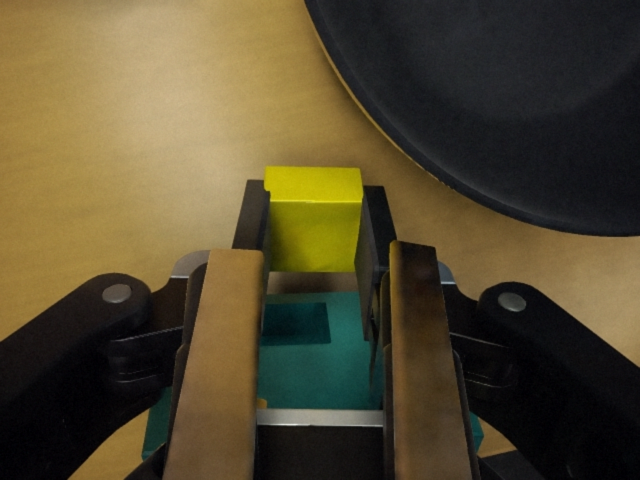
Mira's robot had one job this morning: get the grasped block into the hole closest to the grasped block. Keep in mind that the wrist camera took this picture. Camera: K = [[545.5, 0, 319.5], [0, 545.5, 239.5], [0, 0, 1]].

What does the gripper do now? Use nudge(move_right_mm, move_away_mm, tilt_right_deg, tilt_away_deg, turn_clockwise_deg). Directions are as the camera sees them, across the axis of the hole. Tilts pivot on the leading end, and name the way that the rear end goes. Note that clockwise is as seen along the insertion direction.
nudge(-7.2, -3.0, 0, 4, -3)
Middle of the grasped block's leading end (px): (309, 254)
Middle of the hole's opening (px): (284, 323)
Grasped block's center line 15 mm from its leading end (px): (311, 215)
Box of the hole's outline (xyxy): [238, 302, 331, 347]
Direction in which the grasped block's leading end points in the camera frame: [-0.05, 0.72, 0.69]
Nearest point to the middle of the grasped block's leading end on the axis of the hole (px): (284, 260)
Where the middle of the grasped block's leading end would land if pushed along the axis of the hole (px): (307, 317)
